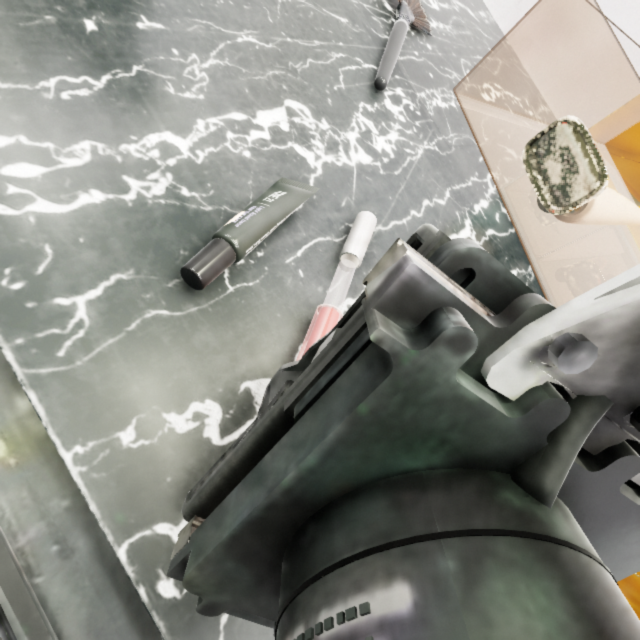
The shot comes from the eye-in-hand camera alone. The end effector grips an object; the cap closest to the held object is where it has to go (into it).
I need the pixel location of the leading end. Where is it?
[347, 265]
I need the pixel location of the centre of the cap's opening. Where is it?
[349, 260]
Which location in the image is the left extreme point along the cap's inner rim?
[340, 257]
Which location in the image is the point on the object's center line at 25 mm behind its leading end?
[335, 296]
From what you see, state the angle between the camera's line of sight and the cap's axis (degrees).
48
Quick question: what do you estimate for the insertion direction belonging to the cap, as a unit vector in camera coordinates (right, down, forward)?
[0.33, -0.78, 0.53]
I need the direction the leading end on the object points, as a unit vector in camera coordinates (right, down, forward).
[0.30, -0.77, 0.57]
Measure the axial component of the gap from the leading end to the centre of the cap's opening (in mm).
6.7
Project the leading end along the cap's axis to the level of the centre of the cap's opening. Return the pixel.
[350, 258]
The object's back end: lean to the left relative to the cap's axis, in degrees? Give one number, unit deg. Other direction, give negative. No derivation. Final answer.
-1
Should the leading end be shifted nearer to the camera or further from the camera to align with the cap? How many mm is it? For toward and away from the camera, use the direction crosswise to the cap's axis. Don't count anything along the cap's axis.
2.5 mm further
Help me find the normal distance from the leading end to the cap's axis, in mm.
2.5
